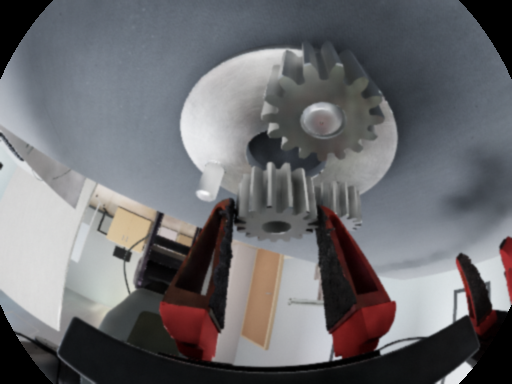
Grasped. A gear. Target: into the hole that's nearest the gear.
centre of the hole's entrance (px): (285, 159)
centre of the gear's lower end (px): (276, 187)
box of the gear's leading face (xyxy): [238, 161, 313, 206]
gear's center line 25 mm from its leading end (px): (276, 227)
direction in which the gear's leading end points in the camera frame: [0.05, -0.82, 0.57]
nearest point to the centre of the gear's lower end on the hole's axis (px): (282, 187)
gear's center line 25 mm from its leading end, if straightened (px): (269, 228)
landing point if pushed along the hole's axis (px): (279, 159)

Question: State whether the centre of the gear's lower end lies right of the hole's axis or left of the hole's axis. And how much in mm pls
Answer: left, 3.7 mm

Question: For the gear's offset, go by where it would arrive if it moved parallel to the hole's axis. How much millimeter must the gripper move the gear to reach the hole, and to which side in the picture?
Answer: 3.7 mm to the right

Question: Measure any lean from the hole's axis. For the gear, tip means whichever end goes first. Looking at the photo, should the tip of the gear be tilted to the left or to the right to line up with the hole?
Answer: To the right.

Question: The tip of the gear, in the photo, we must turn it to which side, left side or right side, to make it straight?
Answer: right

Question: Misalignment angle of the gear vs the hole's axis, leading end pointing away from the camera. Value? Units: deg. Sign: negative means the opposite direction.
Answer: 5

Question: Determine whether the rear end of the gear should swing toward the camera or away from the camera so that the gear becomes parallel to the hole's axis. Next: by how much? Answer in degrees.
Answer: away, 5 degrees
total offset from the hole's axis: 3.8 mm
